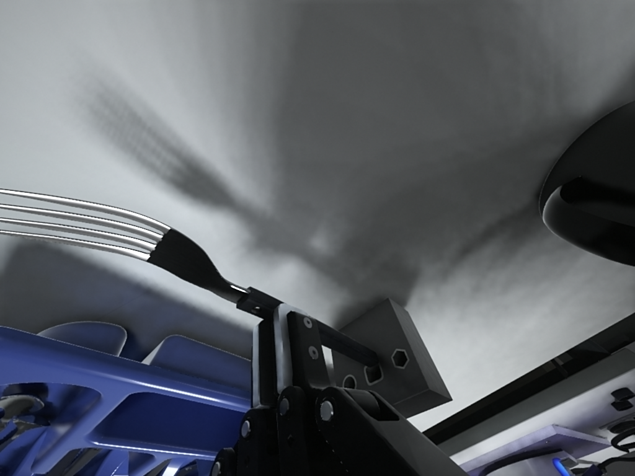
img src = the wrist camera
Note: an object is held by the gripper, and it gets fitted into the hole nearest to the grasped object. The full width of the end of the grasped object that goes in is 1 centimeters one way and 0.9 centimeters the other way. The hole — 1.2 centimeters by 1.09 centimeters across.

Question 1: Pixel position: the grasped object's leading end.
(372, 359)
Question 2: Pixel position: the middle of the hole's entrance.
(373, 372)
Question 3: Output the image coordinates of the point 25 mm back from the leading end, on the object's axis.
(351, 349)
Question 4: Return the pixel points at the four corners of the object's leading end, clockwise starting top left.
(366, 356), (376, 351), (380, 363), (369, 368)
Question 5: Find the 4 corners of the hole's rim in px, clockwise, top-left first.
(364, 367), (377, 360), (382, 377), (368, 384)
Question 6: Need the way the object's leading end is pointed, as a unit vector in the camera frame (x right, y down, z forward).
[0.71, 0.54, 0.46]
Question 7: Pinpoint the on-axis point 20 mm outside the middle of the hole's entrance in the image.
(355, 364)
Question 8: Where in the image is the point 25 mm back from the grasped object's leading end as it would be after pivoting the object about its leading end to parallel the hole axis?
(350, 349)
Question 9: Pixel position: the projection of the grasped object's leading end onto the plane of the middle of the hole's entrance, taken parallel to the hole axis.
(373, 360)
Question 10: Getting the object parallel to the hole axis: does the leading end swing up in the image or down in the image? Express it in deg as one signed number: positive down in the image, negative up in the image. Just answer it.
0
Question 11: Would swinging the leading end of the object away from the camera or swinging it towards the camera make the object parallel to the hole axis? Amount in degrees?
1 deg towards
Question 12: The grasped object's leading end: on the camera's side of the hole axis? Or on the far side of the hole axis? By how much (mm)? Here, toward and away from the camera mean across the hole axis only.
2.2 mm to the far side
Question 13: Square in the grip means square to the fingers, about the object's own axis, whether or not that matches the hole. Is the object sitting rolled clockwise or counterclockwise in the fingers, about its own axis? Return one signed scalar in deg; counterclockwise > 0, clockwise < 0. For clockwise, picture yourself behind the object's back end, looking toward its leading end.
-3
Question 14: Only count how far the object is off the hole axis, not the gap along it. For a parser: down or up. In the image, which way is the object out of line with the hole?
up
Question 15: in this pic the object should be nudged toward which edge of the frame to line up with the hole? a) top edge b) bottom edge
b
